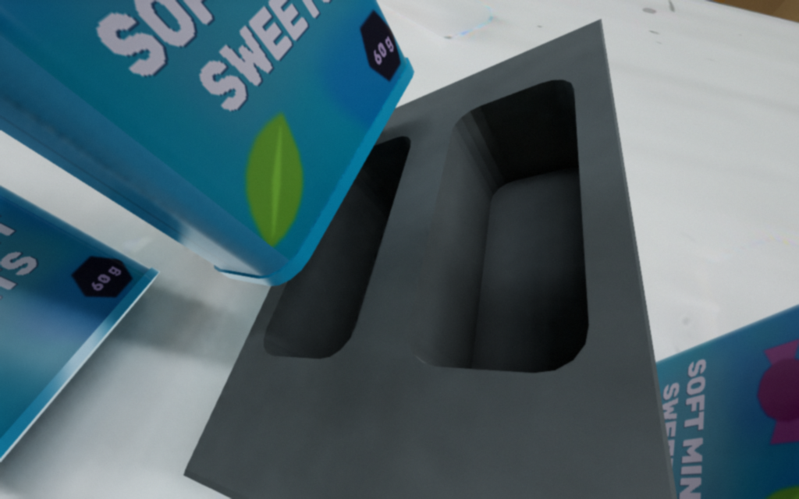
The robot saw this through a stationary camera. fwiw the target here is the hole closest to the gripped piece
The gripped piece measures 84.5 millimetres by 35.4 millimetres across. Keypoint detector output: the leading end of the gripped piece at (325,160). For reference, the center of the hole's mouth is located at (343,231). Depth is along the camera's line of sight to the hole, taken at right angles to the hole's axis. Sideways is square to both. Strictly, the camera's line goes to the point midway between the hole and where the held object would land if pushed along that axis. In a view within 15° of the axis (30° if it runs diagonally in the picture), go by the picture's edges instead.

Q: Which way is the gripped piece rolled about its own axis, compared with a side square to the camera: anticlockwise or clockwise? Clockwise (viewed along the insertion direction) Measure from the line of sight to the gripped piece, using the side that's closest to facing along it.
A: anticlockwise

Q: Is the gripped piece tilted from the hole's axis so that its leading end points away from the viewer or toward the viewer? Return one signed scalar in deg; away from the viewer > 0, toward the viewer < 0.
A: +3

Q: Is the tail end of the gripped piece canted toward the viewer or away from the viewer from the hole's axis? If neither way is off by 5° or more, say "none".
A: none

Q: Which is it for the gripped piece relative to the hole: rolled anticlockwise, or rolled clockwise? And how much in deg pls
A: clockwise, 10°

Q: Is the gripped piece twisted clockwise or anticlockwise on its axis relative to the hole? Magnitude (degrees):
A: clockwise, 10°

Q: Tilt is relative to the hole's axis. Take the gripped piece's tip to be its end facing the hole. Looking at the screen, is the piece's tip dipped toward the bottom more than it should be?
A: Yes

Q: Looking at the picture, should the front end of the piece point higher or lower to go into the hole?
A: higher
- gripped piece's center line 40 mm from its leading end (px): (215,30)
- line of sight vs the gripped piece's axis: 65°
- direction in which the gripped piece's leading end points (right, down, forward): [0.47, 0.56, 0.68]
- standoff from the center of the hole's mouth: 21 mm
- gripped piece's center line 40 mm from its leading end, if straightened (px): (208,35)
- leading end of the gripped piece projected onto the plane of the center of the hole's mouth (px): (365,204)
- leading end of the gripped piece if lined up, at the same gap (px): (299,190)
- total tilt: 4°
